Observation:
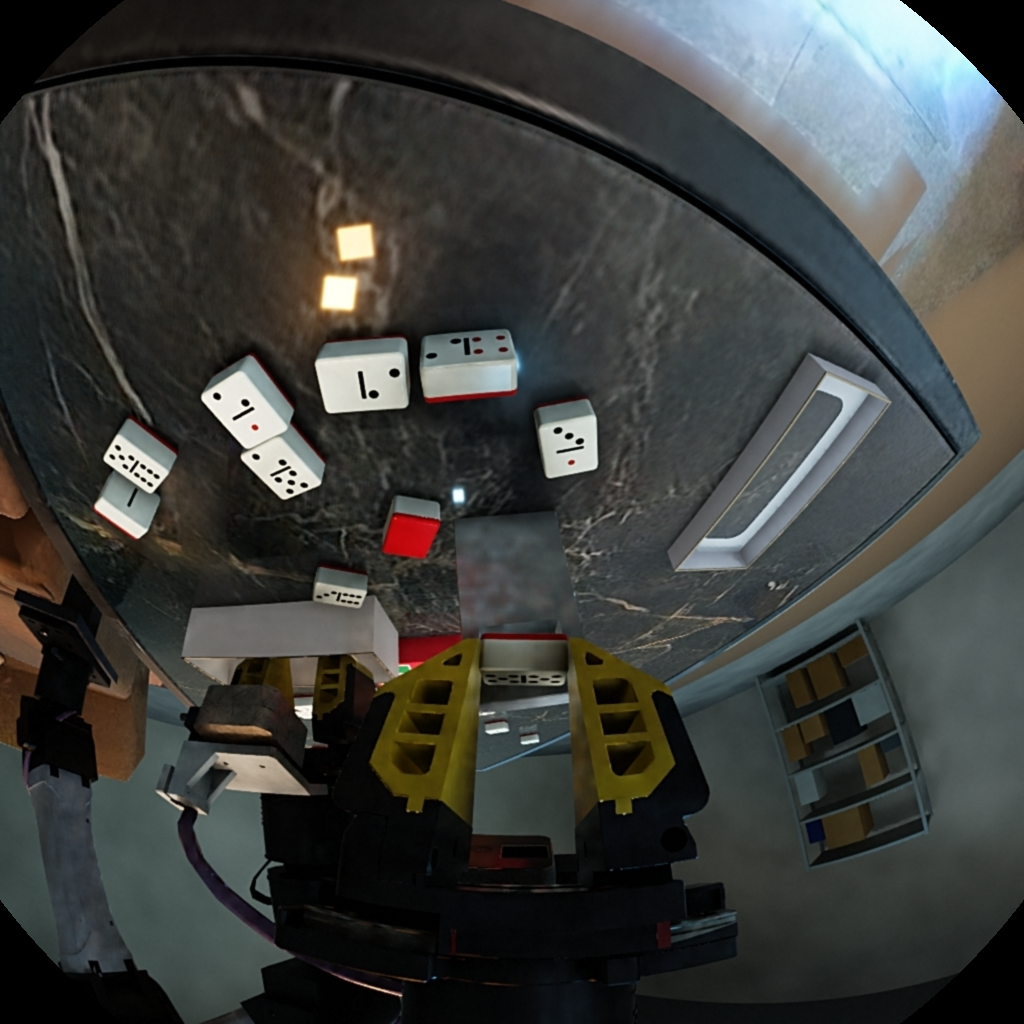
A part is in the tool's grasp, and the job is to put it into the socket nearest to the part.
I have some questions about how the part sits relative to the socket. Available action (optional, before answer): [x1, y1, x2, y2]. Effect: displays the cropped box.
[460, 590, 640, 770]
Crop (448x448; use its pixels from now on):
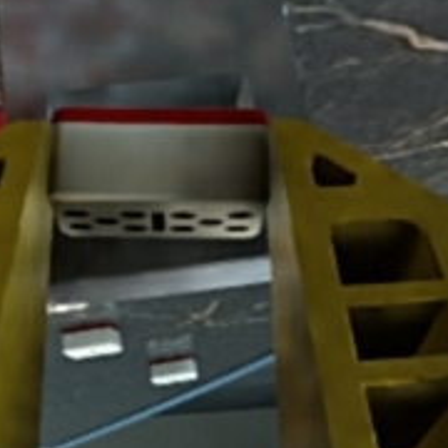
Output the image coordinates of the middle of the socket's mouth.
(155, 131)
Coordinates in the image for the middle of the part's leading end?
(160, 196)
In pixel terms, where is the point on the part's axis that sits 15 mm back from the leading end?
(159, 168)
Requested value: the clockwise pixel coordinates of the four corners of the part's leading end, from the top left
(65, 152), (257, 153), (258, 239), (61, 237)
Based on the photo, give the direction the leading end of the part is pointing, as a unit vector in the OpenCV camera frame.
[0.04, 0.58, 0.82]
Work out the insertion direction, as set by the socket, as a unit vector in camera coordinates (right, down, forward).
[-0.03, 0.63, 0.78]
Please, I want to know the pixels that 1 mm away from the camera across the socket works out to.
5.7
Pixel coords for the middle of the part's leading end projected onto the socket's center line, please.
(158, 105)
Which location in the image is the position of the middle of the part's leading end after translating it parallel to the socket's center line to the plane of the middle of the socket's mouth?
(157, 217)
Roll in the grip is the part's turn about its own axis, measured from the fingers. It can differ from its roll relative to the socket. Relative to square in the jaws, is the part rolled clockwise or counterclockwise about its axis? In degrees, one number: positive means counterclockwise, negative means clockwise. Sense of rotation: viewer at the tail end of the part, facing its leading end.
-0.9
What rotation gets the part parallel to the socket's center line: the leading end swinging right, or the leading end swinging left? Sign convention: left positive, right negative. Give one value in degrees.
3.2
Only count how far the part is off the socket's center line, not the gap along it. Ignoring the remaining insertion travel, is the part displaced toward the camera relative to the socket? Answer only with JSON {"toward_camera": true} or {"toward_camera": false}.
{"toward_camera": true}
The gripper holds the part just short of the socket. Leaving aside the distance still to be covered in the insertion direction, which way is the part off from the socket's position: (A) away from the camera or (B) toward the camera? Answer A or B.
B
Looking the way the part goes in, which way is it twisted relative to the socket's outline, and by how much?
Clockwise, 9.0°
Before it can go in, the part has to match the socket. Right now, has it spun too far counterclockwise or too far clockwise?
clockwise
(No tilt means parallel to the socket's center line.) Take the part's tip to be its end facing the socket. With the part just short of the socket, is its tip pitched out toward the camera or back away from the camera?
Back away from the camera
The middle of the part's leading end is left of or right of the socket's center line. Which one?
Right
